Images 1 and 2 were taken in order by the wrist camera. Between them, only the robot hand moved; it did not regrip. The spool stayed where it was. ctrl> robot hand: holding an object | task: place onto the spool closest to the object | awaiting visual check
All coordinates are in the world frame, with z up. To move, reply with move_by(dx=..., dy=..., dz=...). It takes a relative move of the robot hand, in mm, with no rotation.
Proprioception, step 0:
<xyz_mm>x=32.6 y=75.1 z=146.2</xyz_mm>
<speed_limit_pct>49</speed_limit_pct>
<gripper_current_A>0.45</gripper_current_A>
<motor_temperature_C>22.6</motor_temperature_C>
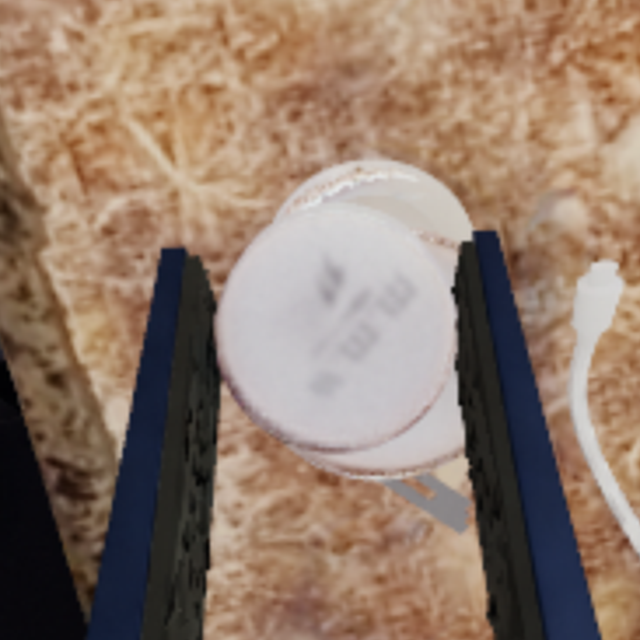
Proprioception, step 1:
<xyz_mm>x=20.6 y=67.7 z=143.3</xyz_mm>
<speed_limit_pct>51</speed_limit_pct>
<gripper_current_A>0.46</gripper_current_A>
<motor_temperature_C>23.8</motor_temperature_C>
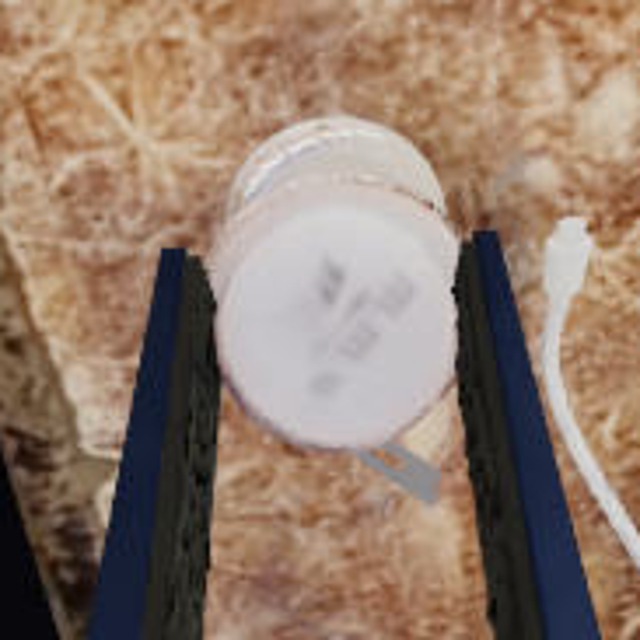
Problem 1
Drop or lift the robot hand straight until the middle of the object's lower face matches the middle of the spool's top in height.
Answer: move_by(dx=0.0, dy=0.0, dz=-5.0)
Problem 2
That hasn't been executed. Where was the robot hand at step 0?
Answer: x=32.6 y=75.1 z=146.2
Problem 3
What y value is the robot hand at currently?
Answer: 67.7
